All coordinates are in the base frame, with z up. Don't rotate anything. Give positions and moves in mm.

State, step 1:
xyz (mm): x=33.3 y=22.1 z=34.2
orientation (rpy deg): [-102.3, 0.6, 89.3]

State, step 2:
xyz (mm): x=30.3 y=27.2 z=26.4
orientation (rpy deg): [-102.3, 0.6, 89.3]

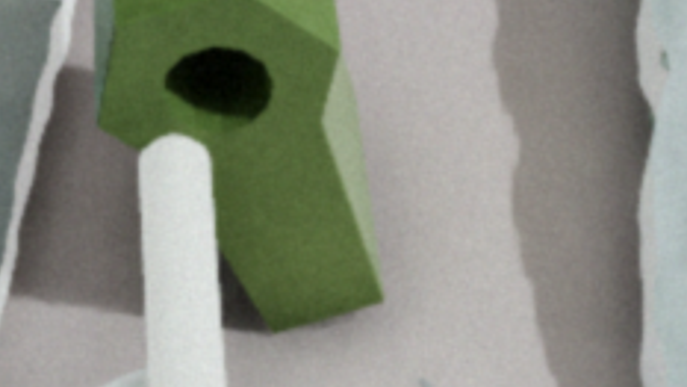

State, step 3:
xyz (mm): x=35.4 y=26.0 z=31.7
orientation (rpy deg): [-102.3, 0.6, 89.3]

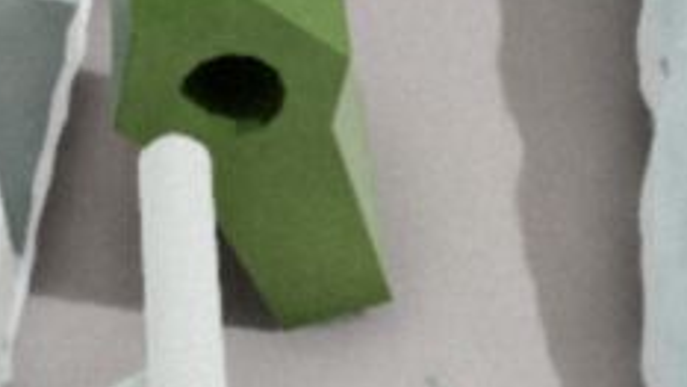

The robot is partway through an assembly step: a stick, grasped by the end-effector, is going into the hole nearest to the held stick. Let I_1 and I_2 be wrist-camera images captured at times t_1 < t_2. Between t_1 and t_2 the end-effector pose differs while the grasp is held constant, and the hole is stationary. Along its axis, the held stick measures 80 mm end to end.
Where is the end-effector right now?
x=35.4 y=26.0 z=31.7

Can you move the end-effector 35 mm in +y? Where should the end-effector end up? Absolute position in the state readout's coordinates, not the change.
x=35.4 y=61.0 z=31.7

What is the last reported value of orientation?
[-102.3, 0.6, 89.3]
